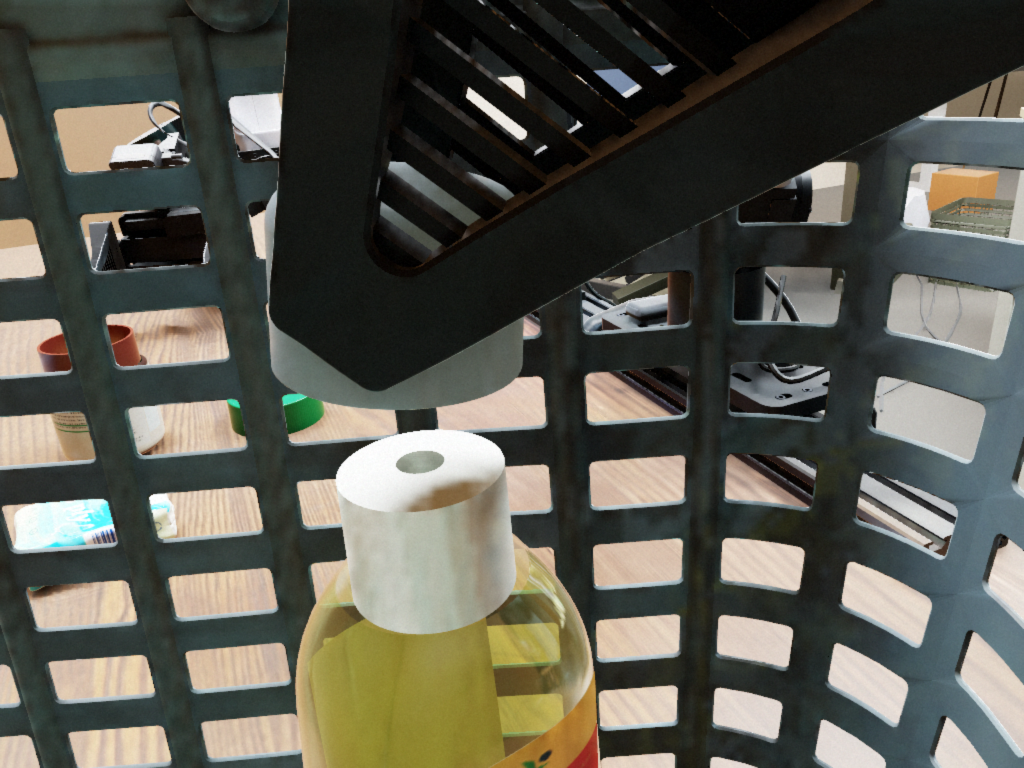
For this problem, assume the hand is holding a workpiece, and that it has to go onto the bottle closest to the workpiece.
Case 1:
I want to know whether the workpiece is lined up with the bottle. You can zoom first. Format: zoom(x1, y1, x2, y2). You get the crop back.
zoom(120, 110, 750, 740)
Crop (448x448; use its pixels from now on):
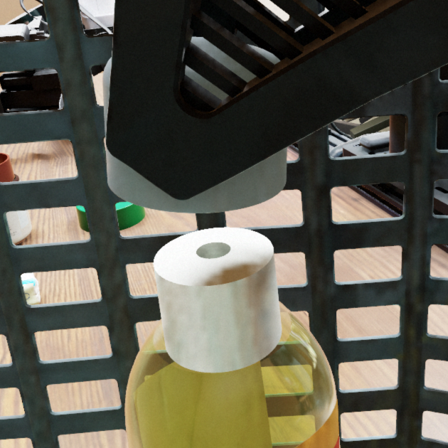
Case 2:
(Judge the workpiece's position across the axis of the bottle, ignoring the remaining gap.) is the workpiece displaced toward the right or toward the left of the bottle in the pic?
toward the left
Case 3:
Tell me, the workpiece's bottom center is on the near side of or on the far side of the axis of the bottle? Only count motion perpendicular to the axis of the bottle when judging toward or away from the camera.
near side
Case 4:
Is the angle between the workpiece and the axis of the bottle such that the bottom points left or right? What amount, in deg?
6° left
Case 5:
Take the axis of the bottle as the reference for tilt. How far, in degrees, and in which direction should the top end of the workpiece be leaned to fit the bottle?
6° to the left
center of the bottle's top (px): (213, 250)
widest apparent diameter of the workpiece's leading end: 178 px
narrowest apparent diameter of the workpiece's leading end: 64 px
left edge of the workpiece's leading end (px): (108, 179)
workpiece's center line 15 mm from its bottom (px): (198, 101)
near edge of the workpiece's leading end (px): (202, 214)
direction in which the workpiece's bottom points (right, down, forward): [-0.05, 0.92, 0.38]
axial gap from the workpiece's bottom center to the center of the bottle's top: 23 mm
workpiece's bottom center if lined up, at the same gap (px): (201, 156)
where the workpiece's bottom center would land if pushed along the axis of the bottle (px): (211, 279)
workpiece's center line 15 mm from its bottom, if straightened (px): (188, 101)
